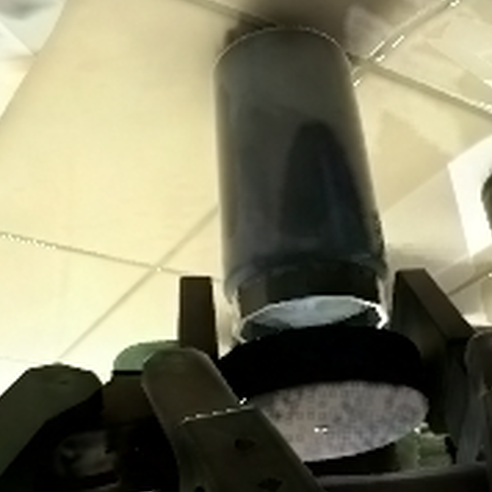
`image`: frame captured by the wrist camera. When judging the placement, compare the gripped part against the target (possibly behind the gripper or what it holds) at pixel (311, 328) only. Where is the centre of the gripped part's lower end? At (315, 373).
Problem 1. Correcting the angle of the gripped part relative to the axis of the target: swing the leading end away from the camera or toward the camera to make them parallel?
Toward

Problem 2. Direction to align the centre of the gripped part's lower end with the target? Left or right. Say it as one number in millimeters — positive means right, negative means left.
+0.2

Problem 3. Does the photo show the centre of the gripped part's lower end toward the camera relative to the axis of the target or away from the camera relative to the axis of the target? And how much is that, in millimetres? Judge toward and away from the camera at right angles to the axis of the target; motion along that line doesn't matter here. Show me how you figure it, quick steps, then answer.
Leading end at (315, 373), target at (311, 328)
Gap along the axis ≈ 19.7 mm
Pushed straight on, it lands at (306, 288)
Its miss has a component of 40.1 px toward the camera
Scale that way ≈ 1.65 px/mm
Offset = 40.1 / 1.65 = 24.3 mm
Answer: Toward, 24.3 mm

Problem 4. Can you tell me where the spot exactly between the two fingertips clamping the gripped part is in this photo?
(301, 312)

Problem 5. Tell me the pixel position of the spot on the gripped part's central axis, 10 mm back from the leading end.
(319, 418)

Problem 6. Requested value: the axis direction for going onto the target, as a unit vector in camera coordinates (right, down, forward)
[-0.04, -0.83, 0.55]

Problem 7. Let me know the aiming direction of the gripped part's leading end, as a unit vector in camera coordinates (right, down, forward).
[-0.03, -0.77, 0.64]
